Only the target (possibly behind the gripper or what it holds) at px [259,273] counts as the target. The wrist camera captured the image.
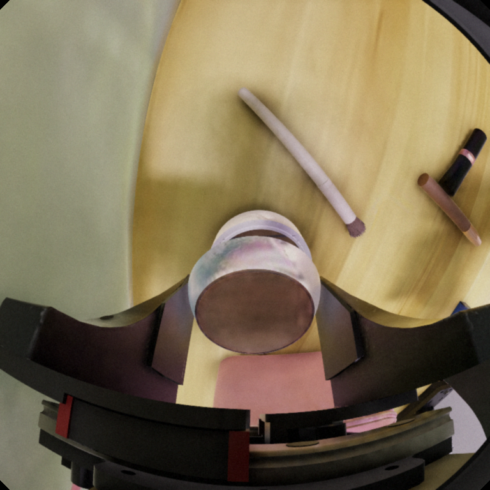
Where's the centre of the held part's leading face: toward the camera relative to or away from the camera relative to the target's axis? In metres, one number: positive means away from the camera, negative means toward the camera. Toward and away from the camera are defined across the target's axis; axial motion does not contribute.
-0.0050

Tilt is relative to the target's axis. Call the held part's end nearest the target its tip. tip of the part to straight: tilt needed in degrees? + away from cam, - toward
+3°
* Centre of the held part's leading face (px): x=254, y=296
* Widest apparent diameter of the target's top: 97 px
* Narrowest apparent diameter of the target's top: 83 px
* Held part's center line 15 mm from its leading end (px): x=254, y=315
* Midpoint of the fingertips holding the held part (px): x=254, y=275
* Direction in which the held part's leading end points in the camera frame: [0.02, -0.47, 0.88]
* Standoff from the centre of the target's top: 0.0341 m
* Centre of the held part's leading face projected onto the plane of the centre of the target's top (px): x=254, y=267
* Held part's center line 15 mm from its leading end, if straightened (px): x=254, y=314
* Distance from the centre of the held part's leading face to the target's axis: 0.0064 m
